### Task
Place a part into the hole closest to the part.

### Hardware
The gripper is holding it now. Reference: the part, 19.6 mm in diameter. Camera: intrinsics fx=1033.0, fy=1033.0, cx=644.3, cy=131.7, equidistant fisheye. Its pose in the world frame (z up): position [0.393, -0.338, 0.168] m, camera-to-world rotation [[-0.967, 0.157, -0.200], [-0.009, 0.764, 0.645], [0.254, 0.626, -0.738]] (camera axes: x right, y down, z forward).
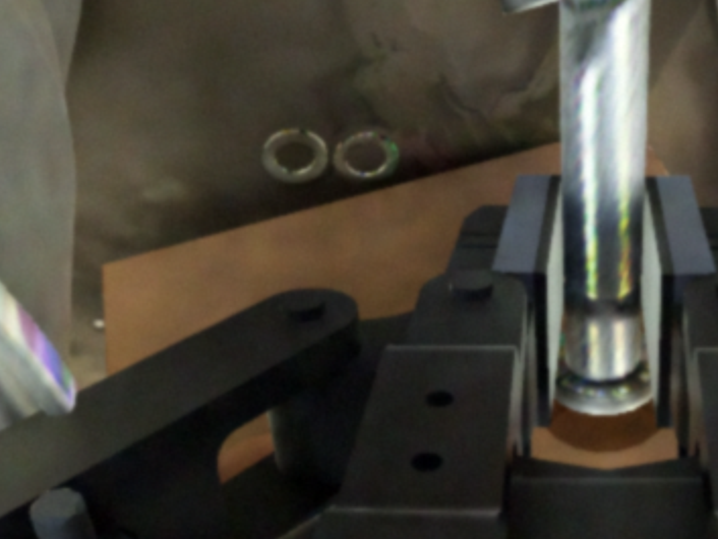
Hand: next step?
Tilt the part's tail end 12.7 degrees nearer to the camera, pivoting on its leading end. Then push it straight in.

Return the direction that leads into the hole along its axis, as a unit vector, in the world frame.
[0.00, 1.00, 0.00]

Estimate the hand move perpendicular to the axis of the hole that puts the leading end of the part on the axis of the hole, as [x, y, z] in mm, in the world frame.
[-0.1, 0.0, 0.3]

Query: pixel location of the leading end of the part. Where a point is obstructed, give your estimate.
(602,378)

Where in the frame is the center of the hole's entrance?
(603,392)

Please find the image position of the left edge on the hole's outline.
(531,394)

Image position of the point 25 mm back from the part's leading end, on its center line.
(602,253)

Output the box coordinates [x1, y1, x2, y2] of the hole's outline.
[533, 337, 673, 452]

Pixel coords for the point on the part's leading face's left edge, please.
(542,378)

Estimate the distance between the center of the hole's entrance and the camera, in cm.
17.5 cm

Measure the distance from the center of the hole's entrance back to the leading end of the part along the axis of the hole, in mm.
3.7

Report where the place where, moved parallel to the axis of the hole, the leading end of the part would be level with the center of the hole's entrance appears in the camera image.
(602,391)
